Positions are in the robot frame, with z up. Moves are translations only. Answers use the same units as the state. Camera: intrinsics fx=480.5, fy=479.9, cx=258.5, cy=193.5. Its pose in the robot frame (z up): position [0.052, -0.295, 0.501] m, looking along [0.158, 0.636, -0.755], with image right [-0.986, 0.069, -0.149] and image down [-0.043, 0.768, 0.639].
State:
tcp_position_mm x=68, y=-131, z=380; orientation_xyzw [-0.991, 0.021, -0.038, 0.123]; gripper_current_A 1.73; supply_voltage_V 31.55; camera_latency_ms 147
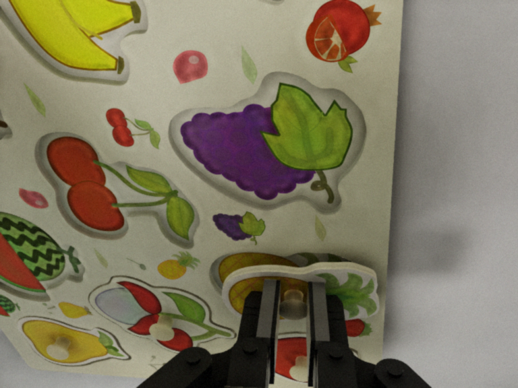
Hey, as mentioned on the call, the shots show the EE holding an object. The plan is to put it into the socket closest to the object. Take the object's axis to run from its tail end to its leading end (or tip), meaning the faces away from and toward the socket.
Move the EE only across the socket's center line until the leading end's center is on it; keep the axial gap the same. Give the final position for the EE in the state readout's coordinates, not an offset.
x=76, y=-129, z=380
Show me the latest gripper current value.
1.73 A
